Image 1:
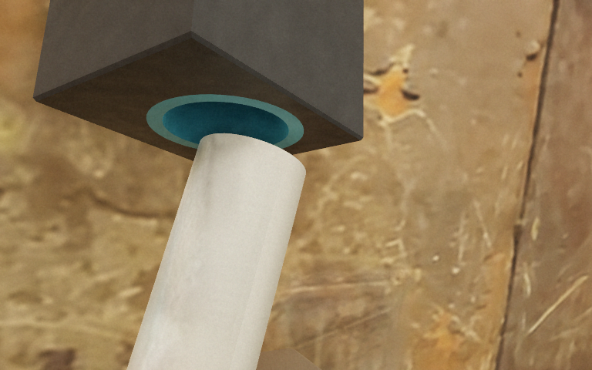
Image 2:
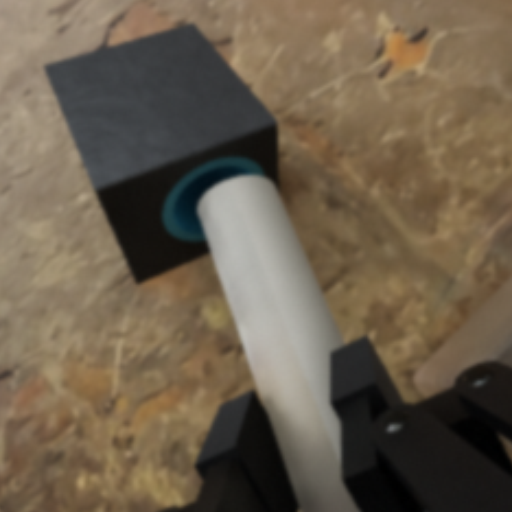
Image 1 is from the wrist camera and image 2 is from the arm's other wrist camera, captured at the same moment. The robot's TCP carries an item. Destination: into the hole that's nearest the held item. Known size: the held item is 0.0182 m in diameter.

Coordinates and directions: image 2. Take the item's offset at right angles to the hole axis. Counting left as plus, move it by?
4.1 mm
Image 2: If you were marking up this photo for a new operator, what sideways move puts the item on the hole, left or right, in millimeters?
Left, 4.1 mm
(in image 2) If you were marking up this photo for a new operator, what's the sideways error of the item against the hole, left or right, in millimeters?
Right, 4.1 mm
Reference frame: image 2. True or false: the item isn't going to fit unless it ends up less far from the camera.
False
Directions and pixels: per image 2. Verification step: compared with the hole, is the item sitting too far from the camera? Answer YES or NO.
NO
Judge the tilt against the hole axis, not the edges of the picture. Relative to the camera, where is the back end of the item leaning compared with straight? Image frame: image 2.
Away from the camera
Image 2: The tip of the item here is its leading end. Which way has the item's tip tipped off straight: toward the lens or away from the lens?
Toward the lens, by 6°.
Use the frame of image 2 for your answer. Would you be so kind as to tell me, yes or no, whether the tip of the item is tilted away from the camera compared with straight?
No
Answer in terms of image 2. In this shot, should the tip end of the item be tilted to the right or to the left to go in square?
It should be tilted to the left.
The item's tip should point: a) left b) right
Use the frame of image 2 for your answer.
a
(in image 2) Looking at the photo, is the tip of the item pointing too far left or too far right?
It's pointing too far right.
